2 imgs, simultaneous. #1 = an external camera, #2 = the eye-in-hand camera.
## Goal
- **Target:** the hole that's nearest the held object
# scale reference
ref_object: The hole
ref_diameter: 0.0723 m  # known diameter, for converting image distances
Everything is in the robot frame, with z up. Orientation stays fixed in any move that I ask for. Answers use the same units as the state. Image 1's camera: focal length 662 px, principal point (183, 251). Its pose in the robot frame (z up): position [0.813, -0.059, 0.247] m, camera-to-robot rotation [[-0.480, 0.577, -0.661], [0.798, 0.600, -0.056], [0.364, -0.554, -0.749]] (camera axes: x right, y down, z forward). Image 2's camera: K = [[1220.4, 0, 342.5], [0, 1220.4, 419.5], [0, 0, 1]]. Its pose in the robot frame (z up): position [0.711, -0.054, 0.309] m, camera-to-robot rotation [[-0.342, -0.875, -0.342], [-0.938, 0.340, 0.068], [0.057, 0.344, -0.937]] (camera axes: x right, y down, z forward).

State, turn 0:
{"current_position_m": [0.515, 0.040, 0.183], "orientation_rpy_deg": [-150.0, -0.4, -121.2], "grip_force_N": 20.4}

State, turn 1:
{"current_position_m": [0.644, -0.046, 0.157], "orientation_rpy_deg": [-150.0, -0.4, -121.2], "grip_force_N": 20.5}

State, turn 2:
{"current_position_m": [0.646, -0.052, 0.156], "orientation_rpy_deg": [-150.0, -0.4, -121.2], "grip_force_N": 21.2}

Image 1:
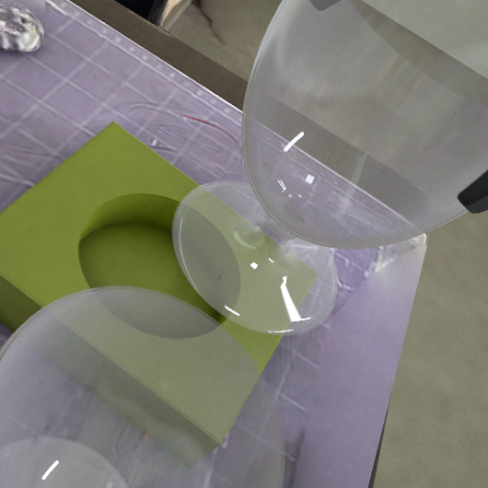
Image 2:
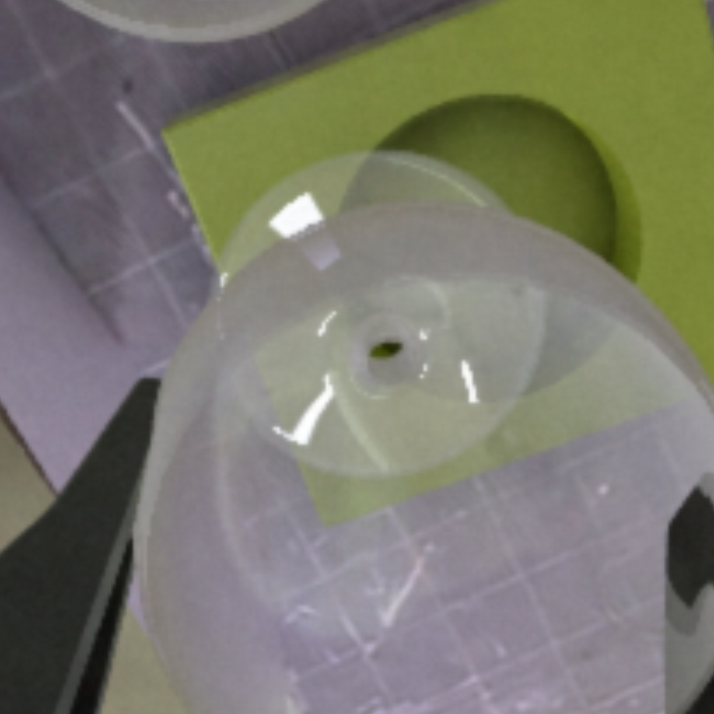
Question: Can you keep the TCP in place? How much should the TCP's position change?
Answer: [0.000, 0.000, 0.000]
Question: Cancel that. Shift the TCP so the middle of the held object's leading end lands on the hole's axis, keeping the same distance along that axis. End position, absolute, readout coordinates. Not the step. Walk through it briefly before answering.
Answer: Now at [0.646, -0.052, 0.156]
Move by [-0.007, -0.029, 0.000]
x: 0.646 - 0.007 = 0.639
y: -0.052 - 0.029 = -0.081
z: 0.156 + 0.000 = 0.156
=> [0.639, -0.081, 0.156]
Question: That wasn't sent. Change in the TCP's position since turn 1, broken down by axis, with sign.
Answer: [0.002, -0.006, -0.001]
